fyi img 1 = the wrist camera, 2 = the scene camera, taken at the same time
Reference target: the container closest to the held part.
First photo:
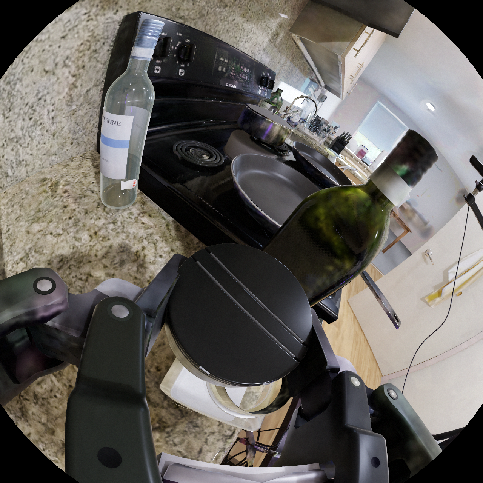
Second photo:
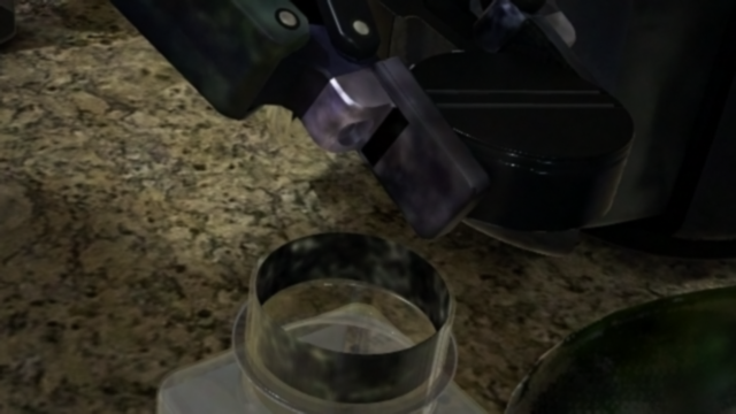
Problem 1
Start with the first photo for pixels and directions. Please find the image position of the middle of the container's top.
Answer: (263, 374)
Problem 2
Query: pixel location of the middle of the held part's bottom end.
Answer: (231, 322)
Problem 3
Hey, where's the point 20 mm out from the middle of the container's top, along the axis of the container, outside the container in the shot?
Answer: (283, 371)
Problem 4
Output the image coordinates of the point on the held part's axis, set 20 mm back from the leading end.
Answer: (250, 304)
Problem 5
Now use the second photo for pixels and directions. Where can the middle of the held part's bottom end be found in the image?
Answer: (501, 170)
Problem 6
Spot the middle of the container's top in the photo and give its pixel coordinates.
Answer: (353, 288)
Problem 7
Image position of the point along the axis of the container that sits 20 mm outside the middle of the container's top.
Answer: (363, 221)
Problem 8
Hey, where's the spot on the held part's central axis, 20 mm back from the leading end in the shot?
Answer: (520, 98)
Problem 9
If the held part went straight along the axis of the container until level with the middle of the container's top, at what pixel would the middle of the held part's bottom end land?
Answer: (480, 261)
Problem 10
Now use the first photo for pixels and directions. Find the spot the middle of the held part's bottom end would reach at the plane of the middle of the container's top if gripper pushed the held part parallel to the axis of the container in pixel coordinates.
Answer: (211, 336)
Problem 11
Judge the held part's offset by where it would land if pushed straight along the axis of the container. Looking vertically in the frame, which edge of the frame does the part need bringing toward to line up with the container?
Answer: The bottom edge
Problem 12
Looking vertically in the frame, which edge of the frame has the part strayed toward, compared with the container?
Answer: The top edge
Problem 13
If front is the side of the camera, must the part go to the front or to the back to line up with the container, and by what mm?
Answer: To the back, 22.0 mm.
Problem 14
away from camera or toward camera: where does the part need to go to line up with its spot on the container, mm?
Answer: away from camera, 22.0 mm
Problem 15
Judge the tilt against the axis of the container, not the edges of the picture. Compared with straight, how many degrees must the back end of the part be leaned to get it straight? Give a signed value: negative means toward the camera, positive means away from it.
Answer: +2°
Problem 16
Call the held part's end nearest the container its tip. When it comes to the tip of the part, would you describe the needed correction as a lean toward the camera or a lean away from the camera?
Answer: Toward
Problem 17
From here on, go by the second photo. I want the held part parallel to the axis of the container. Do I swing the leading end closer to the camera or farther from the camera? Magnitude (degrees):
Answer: Farther, 2 degrees
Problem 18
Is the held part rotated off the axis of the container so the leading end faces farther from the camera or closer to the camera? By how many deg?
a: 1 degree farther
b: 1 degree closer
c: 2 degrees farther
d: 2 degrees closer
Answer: d
